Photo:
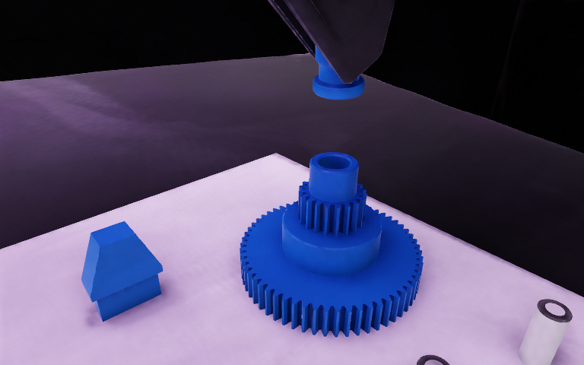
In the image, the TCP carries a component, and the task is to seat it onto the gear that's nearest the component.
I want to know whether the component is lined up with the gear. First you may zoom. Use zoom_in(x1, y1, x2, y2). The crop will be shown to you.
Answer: zoom_in(280, 60, 410, 190)
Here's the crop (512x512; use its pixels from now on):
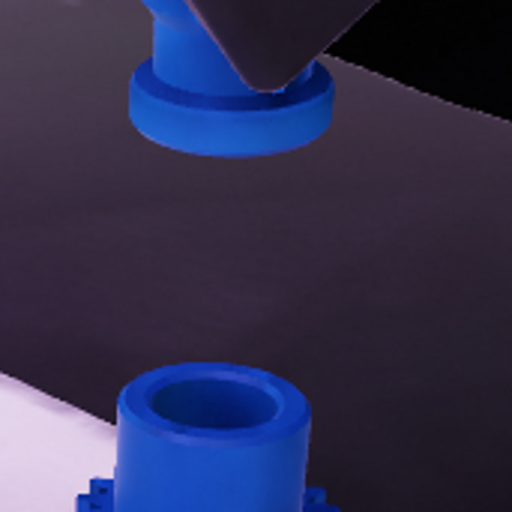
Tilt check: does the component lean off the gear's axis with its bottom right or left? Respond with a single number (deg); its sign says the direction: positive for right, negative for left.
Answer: 1
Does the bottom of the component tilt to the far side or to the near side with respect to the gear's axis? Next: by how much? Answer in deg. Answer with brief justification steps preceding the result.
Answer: If it were straight, the component would be seen about 75° from end-on
It's seen about 69° from end-on
Its back end leans 75 - 69 = 6° to the near side, so its bottom points to the far side
Answer: far side, 6°
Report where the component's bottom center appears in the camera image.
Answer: (229, 120)
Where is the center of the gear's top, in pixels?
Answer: (214, 398)
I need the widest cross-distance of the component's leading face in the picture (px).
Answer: 202 px
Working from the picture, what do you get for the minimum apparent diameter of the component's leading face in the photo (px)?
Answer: 74 px
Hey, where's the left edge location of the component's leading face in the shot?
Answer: (129, 117)
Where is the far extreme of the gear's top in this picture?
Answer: (216, 360)
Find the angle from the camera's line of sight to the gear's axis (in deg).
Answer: 65°
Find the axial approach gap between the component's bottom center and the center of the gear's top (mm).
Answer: 22.2 mm
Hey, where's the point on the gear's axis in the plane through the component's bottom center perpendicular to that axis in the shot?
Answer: (232, 120)
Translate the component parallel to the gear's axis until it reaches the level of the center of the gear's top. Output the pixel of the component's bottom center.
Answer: (212, 399)
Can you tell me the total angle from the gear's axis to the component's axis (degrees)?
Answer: 6°
